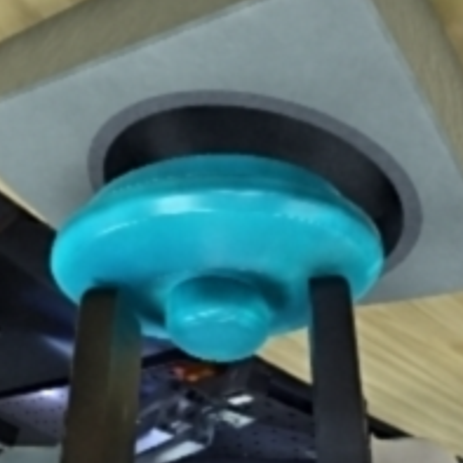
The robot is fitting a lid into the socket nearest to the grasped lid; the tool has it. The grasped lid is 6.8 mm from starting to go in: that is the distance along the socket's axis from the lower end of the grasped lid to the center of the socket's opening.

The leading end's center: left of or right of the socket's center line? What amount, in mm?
4.7 mm left
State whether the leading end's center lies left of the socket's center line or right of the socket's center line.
left
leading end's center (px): (215, 230)
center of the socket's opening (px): (247, 212)
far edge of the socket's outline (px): (225, 279)
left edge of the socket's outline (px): (101, 168)
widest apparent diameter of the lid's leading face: 265 px
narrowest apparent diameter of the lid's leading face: 135 px
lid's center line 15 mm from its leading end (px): (216, 305)
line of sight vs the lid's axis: 60°
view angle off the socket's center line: 56°
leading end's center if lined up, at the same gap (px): (239, 242)
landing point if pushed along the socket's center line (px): (225, 200)
